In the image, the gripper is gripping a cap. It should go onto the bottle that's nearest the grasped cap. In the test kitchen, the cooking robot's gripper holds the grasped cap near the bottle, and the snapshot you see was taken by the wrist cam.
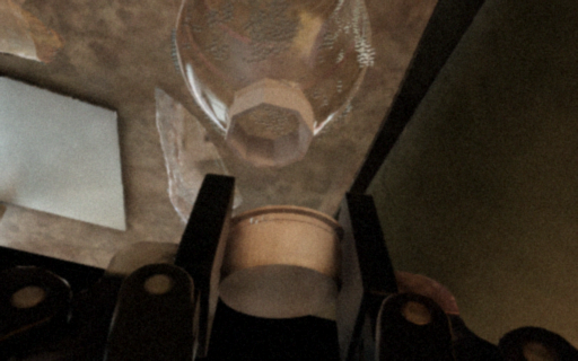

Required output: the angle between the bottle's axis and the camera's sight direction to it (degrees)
41.5°
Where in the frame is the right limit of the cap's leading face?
(345, 242)
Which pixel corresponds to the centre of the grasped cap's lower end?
(282, 240)
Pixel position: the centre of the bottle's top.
(269, 138)
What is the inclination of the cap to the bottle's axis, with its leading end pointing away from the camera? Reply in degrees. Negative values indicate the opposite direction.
-5.0
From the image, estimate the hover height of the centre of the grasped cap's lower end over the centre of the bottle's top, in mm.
32.5 mm
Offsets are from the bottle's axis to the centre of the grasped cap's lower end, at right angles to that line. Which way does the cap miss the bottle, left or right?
right
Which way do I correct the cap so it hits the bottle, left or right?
left
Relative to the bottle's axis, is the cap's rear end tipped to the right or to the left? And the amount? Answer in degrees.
0.0°
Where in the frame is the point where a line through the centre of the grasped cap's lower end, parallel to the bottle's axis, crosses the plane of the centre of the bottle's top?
(283, 148)
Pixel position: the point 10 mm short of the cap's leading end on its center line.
(281, 278)
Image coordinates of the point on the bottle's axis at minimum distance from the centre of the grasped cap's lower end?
(265, 230)
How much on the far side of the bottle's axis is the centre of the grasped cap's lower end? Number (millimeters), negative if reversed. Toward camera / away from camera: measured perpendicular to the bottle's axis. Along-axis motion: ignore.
+3.8
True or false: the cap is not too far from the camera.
False
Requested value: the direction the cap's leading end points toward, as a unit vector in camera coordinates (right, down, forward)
[0.00, -0.78, 0.63]
